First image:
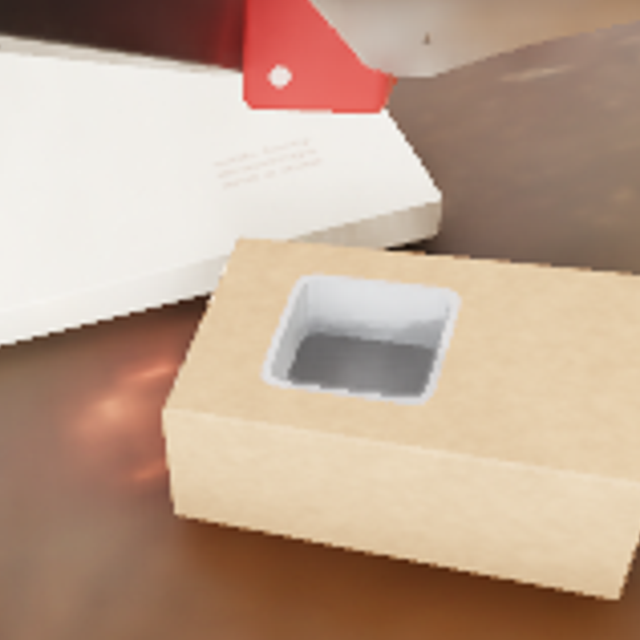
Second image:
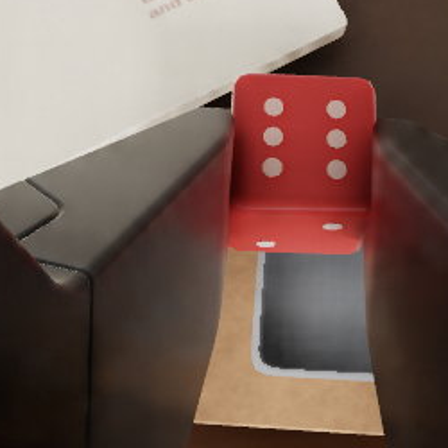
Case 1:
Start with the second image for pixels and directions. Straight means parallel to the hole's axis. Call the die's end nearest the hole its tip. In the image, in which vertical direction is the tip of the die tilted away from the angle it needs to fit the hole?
Down
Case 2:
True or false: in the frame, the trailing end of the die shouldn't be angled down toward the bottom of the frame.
False
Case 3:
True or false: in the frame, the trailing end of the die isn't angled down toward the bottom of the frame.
True
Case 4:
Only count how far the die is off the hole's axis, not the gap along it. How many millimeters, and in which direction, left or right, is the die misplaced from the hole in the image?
5.9 mm, left
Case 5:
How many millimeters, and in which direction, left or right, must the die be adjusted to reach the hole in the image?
5.9 mm, right
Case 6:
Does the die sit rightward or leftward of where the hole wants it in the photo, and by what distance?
Leftward, 5.9 mm
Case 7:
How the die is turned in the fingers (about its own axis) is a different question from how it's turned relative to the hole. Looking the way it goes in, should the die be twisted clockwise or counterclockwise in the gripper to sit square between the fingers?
It should be twisted clockwise in the gripper.
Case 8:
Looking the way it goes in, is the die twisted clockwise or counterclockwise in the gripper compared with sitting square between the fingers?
It's twisted counterclockwise in the gripper.
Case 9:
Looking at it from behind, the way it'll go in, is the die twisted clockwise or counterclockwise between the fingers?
counterclockwise
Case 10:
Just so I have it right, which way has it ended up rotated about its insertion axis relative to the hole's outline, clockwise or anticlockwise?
Anticlockwise
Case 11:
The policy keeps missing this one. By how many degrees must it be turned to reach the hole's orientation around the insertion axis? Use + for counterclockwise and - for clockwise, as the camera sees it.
-2.2°
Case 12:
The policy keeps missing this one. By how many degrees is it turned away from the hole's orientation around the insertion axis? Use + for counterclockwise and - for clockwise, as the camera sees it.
2.2°
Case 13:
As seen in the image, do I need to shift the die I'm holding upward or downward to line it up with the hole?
downward
